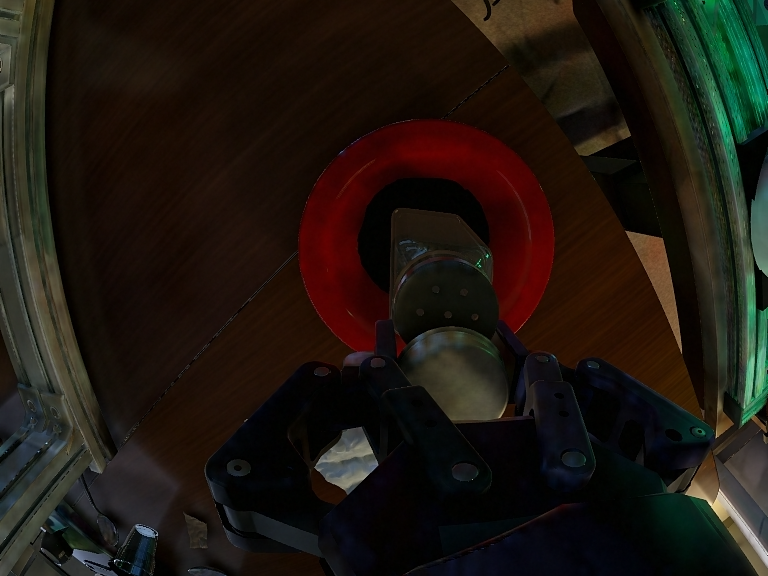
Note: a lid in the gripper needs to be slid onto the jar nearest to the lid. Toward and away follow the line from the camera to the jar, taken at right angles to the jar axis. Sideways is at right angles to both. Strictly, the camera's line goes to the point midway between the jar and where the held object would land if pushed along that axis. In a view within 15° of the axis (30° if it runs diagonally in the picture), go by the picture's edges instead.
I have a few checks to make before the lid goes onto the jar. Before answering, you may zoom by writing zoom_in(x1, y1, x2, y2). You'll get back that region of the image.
zoom_in(250, 200, 590, 540)
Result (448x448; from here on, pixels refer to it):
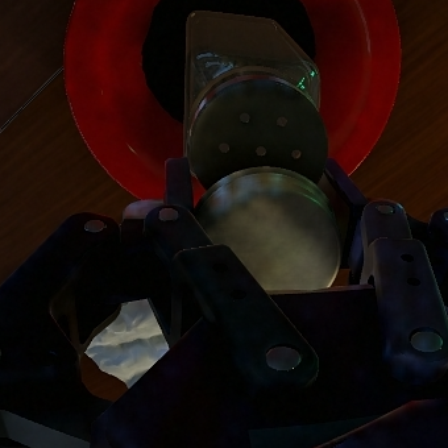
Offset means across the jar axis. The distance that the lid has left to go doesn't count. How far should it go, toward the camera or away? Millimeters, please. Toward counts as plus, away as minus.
+24.5 mm
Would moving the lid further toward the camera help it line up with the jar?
Yes
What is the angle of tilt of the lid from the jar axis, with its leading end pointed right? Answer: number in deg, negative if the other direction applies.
-1
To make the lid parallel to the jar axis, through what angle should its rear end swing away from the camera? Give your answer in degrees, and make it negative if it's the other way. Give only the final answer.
0
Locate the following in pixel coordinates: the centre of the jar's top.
(260, 152)
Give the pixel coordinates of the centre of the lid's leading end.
(263, 237)
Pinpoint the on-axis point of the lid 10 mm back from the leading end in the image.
(269, 256)
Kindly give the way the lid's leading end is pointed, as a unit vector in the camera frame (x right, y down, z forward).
[-0.02, -0.31, 0.95]
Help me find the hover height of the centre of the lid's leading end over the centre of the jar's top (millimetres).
5.6
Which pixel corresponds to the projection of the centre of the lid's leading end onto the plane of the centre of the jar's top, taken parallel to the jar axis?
(260, 228)
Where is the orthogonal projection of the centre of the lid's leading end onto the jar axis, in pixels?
(263, 160)
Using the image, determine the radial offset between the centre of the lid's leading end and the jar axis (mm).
25.5
